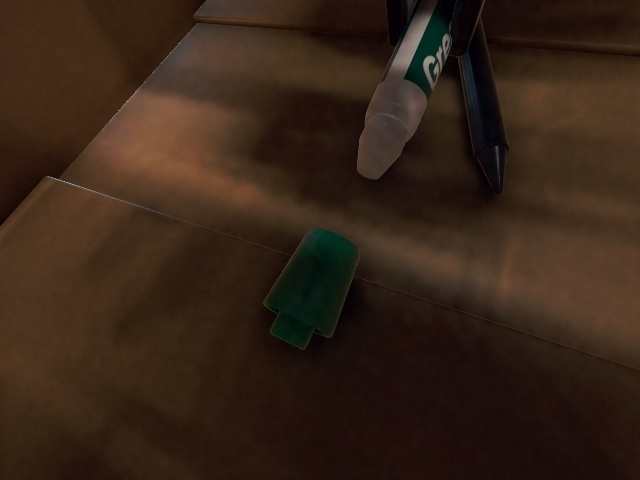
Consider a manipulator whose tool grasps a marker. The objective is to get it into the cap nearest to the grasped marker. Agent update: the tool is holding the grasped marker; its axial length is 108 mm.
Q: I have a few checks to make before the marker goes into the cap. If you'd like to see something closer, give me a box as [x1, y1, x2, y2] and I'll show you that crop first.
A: [250, 90, 500, 340]
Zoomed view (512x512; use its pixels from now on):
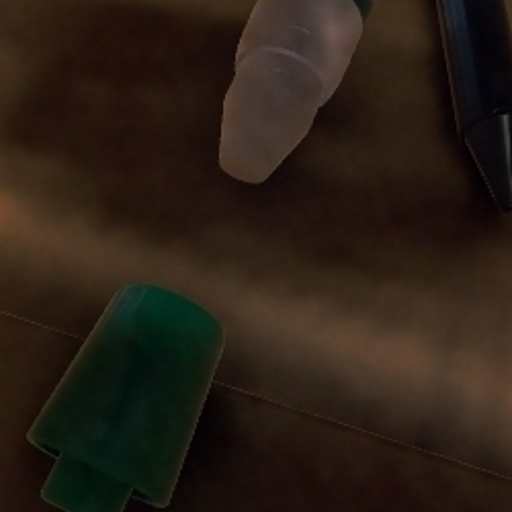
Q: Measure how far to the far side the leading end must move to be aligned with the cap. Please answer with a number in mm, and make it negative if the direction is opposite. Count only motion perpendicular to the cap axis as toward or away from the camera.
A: -3
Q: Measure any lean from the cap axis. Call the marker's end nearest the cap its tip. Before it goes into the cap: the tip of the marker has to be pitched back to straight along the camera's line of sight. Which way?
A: Toward the lens
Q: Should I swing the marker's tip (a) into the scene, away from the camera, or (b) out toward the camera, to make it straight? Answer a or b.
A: b
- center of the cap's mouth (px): [171, 316]
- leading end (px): [242, 169]
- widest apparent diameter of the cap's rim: 107 px
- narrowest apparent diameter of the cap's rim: 38 px
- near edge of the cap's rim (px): [180, 297]
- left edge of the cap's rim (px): [122, 293]
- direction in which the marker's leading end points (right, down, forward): [-0.41, 0.90, -0.14]
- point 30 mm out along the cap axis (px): [249, 153]
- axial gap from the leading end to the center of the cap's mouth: 29 mm
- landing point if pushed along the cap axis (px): [168, 322]
